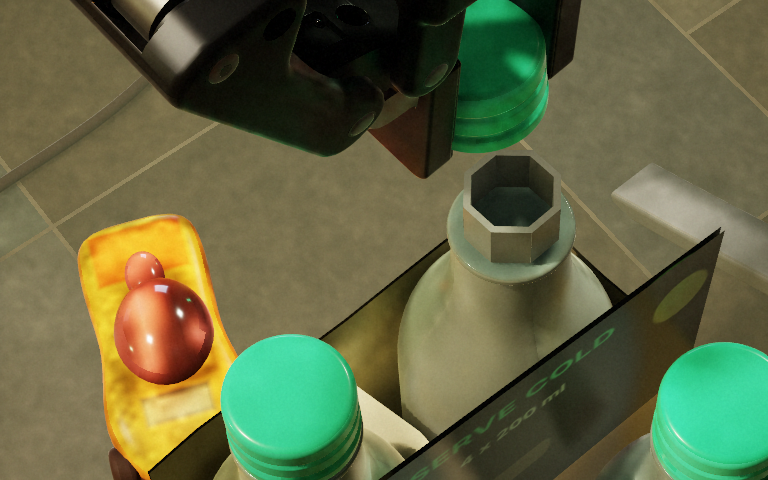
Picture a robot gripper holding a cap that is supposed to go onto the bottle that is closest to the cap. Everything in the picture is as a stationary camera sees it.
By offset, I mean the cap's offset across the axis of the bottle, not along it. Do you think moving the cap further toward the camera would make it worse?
No
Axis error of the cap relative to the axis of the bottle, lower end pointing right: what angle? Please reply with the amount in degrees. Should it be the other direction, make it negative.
3
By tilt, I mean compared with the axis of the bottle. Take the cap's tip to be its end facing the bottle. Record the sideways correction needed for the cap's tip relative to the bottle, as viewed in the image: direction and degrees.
Left, 3°
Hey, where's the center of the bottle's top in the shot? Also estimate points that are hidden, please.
(512, 190)
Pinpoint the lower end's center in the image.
(479, 98)
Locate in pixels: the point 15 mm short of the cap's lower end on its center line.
(474, 46)
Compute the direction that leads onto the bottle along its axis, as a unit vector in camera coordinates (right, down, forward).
[0.04, 0.50, 0.87]
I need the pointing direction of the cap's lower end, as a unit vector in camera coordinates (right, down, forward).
[0.10, 0.56, 0.82]
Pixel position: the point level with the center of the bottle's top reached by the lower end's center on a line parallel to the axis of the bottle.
(479, 178)
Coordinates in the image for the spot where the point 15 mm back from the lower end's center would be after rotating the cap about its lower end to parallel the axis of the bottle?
(478, 51)
